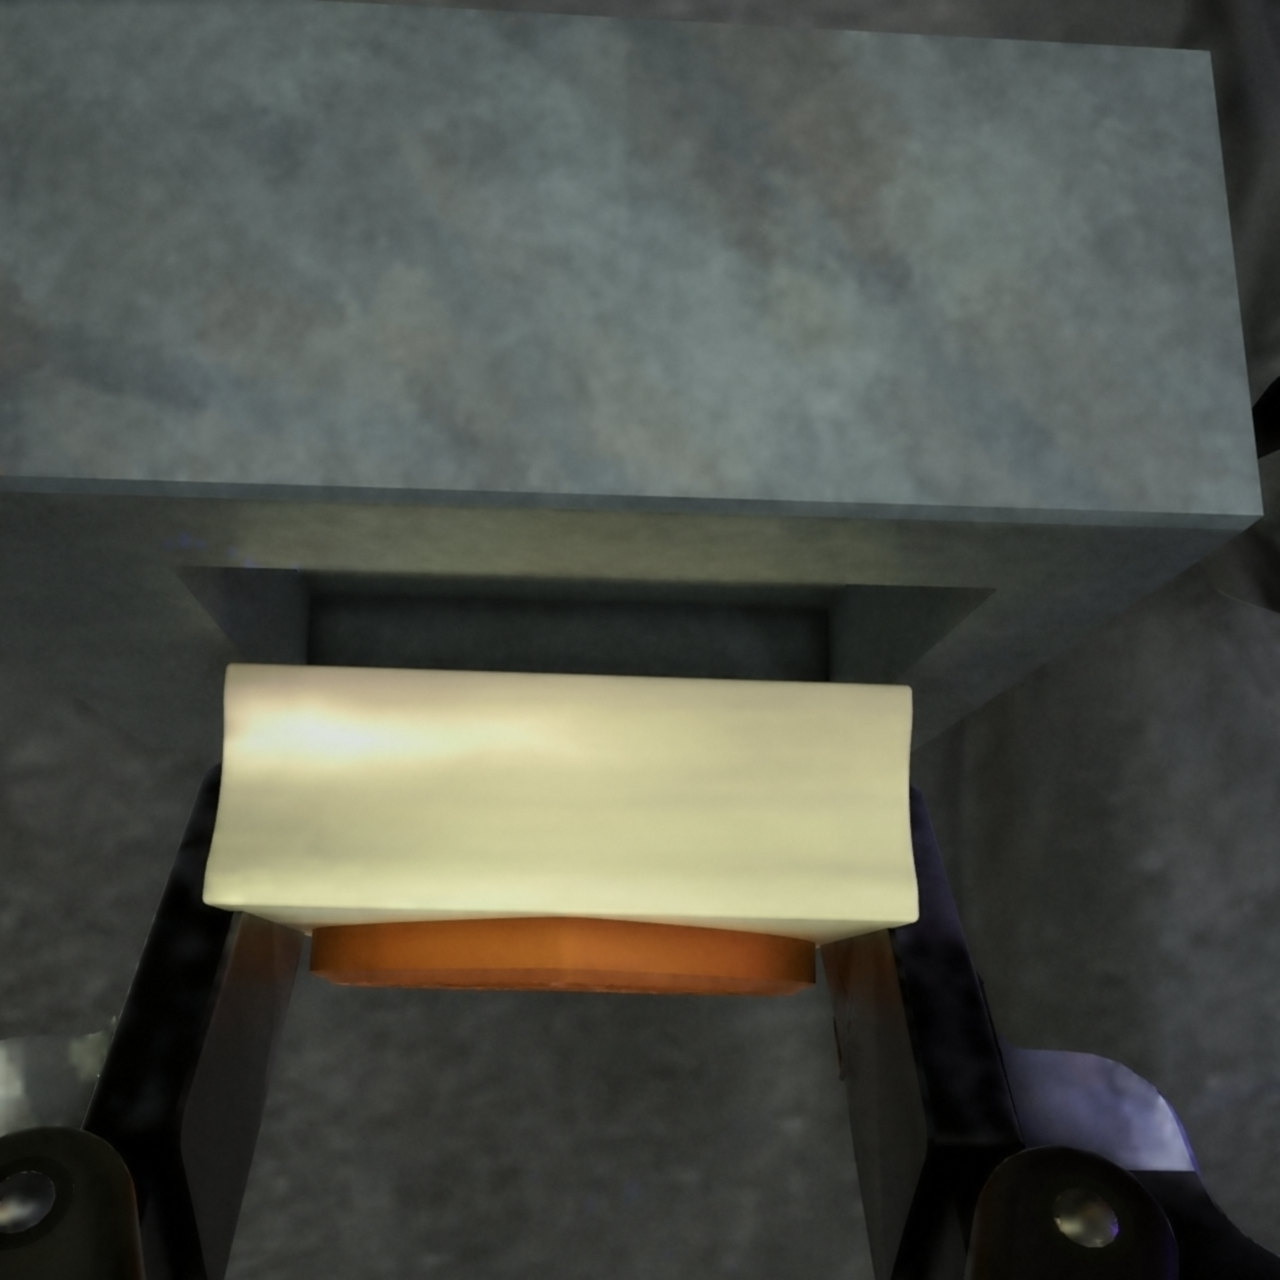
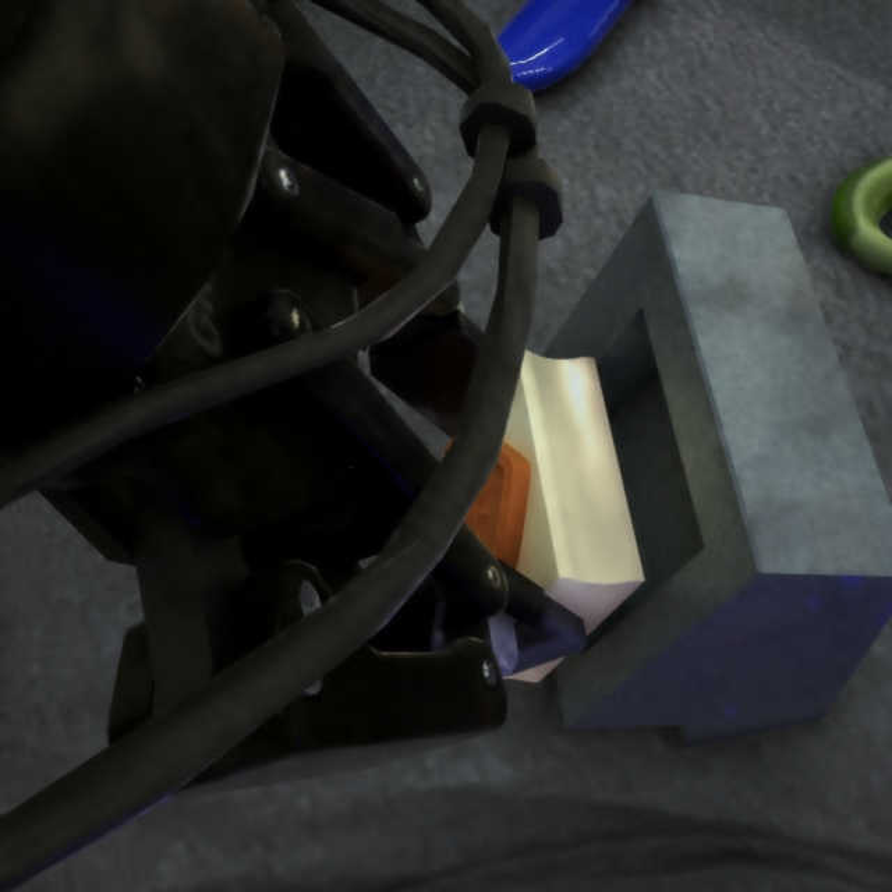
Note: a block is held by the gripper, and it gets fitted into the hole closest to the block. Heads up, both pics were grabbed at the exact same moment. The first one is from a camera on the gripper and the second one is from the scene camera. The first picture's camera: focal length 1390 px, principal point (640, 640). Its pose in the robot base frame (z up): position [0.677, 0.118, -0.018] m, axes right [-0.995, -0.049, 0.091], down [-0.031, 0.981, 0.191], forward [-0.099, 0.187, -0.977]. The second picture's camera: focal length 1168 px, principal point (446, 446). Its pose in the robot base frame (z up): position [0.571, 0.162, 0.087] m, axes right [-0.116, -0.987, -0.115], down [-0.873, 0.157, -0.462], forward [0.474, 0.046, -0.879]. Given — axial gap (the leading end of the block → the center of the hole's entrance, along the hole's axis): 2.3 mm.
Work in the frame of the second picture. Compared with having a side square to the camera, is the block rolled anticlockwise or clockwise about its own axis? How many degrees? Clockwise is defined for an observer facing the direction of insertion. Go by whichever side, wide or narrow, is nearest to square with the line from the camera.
30° anticlockwise
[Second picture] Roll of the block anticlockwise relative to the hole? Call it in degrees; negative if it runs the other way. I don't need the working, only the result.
1
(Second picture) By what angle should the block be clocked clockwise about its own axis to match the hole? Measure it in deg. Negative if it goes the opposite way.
1
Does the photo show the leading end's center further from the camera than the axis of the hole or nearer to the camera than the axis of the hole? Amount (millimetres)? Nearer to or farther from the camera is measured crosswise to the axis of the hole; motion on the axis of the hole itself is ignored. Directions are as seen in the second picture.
14.7 mm further
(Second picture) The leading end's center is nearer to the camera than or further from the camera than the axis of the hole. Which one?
further
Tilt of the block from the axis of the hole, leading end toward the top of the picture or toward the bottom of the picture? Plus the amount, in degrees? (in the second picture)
1° down
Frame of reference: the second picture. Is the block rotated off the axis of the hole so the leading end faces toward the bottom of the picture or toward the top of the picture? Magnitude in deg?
1° down
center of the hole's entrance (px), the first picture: (579, 672)
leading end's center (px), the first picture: (571, 738)
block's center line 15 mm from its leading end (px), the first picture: (565, 903)
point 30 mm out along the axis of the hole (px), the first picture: (572, 1059)
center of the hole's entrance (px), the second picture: (610, 487)
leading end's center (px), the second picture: (566, 524)
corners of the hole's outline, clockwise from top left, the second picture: (641, 306), (704, 547), (580, 657), (539, 442)
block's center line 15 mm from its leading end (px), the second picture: (501, 520)
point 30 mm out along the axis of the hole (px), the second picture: (471, 480)
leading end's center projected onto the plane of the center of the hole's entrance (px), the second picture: (576, 524)
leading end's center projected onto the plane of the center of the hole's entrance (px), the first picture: (571, 714)
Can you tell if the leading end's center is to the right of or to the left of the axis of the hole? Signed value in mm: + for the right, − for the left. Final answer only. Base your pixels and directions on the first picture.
-0.5
